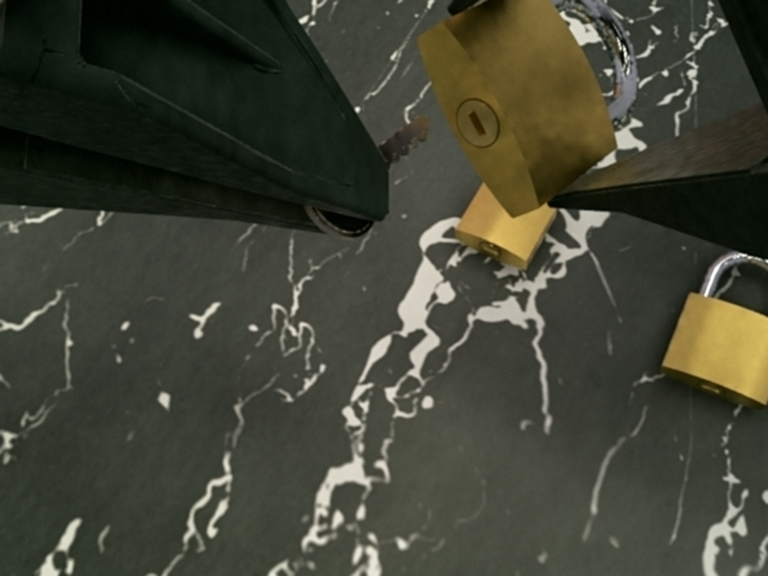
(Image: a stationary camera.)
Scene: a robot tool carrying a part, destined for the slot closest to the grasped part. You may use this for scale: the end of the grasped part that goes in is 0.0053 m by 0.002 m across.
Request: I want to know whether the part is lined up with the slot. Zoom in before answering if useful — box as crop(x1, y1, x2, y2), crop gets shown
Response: crop(340, 40, 530, 230)
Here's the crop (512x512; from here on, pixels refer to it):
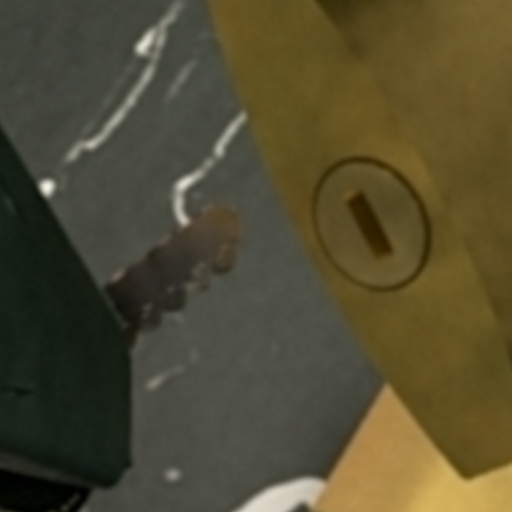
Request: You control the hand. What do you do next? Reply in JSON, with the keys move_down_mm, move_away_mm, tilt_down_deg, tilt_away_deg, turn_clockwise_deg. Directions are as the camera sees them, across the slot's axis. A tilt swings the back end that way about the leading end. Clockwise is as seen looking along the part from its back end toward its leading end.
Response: {"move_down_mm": 6.4, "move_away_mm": -3.0, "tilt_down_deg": -5, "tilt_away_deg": -1, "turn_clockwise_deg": 2}
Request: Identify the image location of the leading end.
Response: (232, 217)
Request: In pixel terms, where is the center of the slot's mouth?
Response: (369, 225)
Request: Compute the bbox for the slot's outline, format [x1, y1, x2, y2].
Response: [342, 187, 397, 263]
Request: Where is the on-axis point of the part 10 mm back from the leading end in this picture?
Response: (164, 271)
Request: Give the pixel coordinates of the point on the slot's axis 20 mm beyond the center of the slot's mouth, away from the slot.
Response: (230, 313)
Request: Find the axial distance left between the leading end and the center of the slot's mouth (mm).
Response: 11
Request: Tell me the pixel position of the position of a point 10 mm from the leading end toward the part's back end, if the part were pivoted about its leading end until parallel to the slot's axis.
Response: (159, 261)
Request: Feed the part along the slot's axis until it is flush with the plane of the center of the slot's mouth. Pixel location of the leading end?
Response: (307, 174)
